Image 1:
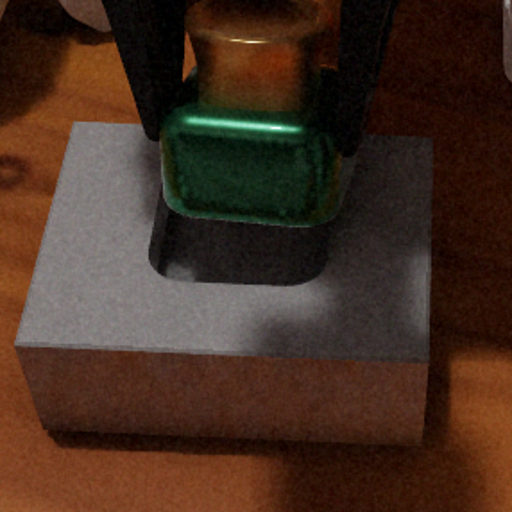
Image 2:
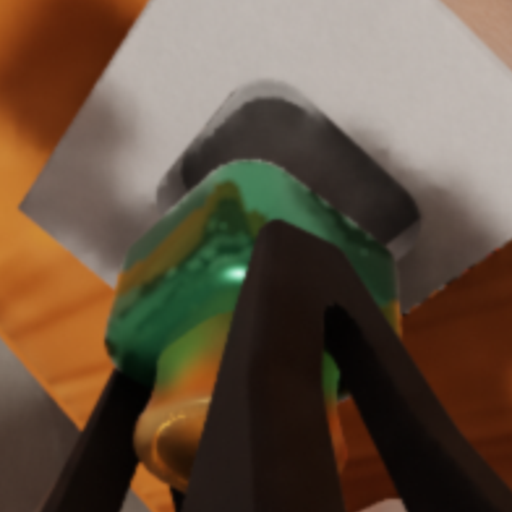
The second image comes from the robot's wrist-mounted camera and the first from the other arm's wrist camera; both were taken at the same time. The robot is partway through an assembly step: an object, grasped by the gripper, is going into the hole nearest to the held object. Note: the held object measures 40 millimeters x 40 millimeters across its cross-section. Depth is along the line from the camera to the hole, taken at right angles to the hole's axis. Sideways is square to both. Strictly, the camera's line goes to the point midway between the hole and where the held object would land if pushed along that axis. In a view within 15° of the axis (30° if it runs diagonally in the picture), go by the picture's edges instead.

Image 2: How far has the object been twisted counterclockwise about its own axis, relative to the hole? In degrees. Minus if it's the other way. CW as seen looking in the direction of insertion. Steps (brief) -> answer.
Across its leading end, its midline runs from [172, 203] to [334, 311]
Matched to the hole, that would run from [165, 210] to [341, 306]
So it's rolled about 6° clockwise
Final answer: -6
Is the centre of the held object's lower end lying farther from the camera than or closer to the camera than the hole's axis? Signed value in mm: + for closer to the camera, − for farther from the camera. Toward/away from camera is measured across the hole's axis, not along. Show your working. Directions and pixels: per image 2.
Image 2: leading end at [258, 261], hole at [280, 214]
Image 1: leading end at [263, 186], hole at [243, 216]
Let g be the gap along the axis, d the offset away from image 2's camera, and s the offset to the right in image 2
s ≈ 1.0 mm
In image 2 it looks 9.1 mm out along the axis: 0.58 g + 0.81 d = 9.1
In image 1 it looks 5.2 mm across the axis (right is positive): 1.0 d - 0.03 s = 5.2
Solving: g = 8.4 mm, d = 5.2 mm
Final answer: -5.2
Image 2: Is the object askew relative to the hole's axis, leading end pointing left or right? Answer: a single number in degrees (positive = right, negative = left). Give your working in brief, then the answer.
Leading end at [258, 261]
10 mm back along its center line: [254, 302]
If it were straight, that would be at [238, 292]
The difference has a component of 18.3 px right
At about 5.8 px/mm, that's 18.3 / 5.8 = 3.2 mm
Its tail end leans asin(3.2 / 10) = 19° that way, so its leading end points left
Final answer: -19
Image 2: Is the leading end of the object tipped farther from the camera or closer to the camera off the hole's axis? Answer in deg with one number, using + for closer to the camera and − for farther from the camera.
+4
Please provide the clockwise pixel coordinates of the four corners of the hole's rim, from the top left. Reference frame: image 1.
[167, 151], [336, 158], [325, 288], [142, 279]
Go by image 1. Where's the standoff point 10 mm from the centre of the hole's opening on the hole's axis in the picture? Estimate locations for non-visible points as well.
[240, 187]
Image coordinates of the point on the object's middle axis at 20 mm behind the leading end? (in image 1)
[261, 105]
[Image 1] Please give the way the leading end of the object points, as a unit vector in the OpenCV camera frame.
[-0.04, 0.82, 0.57]
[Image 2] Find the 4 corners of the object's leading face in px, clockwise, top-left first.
[109, 259], [247, 135], [414, 262], [266, 354]
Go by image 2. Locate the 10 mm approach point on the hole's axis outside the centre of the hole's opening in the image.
[262, 243]
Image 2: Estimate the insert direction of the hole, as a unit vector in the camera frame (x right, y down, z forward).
[0.36, -0.60, 0.71]
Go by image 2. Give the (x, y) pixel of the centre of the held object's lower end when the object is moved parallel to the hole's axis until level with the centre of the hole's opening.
[273, 236]
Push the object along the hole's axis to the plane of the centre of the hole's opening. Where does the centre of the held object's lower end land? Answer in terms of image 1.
[265, 211]
